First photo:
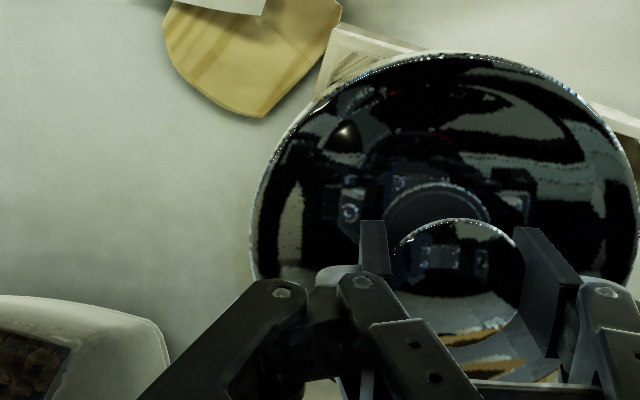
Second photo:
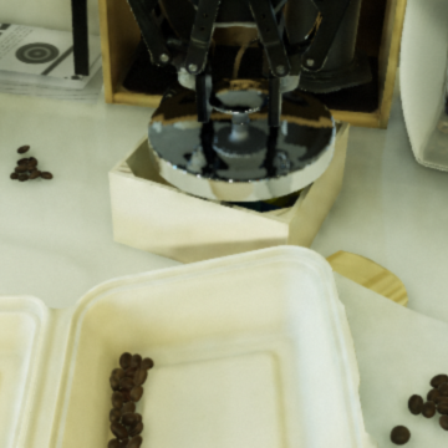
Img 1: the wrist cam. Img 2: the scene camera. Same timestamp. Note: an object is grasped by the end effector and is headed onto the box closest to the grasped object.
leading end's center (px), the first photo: [432, 233]
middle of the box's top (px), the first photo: [442, 250]
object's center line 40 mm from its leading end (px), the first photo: [453, 287]
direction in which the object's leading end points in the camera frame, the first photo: [0.05, -0.33, 0.94]
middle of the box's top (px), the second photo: [233, 146]
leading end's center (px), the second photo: [240, 144]
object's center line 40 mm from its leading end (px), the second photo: [239, 94]
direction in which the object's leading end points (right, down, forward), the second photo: [0.07, 0.82, 0.57]
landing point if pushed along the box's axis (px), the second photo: [240, 156]
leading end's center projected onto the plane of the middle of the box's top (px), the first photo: [429, 221]
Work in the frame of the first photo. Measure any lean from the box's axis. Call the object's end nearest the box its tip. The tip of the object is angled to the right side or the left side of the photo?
It is angled to the left side.
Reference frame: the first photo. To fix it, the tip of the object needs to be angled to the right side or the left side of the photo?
It needs to be angled to the right side.
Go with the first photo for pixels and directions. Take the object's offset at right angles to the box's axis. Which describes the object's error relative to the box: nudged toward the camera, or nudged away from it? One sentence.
It's nudged toward the camera.
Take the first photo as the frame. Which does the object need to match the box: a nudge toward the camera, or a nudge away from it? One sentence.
It needs a nudge away from the camera.
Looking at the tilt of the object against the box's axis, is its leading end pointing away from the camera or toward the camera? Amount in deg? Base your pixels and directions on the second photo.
away, 1 degree
